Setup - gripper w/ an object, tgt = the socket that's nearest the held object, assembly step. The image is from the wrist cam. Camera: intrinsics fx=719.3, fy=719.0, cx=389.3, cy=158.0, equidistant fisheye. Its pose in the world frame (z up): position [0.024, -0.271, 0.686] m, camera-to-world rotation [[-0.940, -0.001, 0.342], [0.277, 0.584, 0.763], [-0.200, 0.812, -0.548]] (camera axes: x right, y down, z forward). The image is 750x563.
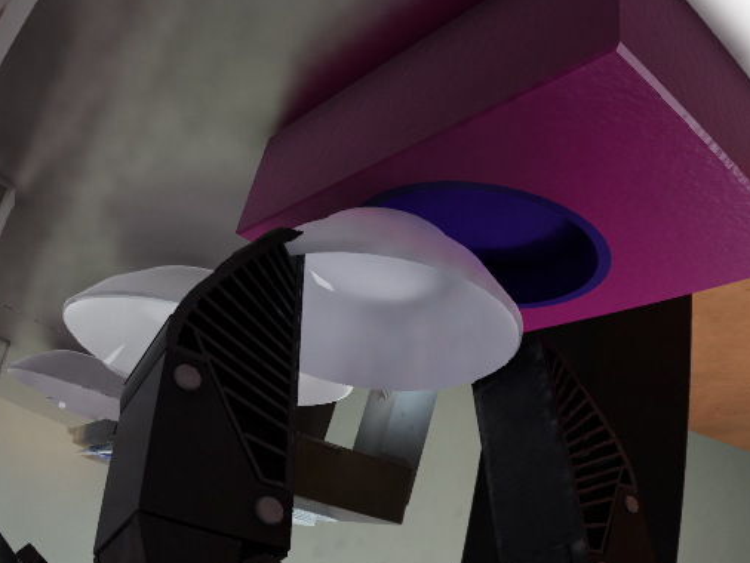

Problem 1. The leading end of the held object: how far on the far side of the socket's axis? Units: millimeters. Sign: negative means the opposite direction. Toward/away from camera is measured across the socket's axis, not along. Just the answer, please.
-6.8
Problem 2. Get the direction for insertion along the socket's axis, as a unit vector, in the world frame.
[0.00, 0.00, -1.00]
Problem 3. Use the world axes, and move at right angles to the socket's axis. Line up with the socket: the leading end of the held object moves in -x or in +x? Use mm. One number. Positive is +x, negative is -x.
-21.3
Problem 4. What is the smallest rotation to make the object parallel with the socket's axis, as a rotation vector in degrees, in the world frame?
[-5, 7, 0]
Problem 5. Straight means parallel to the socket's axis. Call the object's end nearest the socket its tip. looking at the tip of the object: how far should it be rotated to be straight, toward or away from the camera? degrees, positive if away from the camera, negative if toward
-7°
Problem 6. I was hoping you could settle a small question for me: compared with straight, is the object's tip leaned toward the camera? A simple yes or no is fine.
No
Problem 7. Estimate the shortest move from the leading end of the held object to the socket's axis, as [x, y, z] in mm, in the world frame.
[-21.3, 14.3, 0.0]
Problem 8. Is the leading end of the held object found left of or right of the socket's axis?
left
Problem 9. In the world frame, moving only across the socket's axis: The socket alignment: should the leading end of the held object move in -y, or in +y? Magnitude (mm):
14.3 mm +y
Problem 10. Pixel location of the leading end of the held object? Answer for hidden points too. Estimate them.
[382, 249]
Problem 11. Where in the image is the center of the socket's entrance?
[478, 254]
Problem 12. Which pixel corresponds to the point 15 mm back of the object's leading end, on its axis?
[374, 300]
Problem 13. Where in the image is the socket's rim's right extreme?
[593, 275]
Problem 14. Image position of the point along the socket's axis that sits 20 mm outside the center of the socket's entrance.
[467, 324]
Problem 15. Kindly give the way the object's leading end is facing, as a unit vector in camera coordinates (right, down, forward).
[0.11, -0.75, 0.65]
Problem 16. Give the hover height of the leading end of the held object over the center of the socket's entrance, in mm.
7.2
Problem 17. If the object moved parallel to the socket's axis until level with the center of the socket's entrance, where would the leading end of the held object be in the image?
[388, 224]
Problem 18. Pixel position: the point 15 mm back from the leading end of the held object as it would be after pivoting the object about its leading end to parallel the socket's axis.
[369, 303]
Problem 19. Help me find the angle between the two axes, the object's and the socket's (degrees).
8
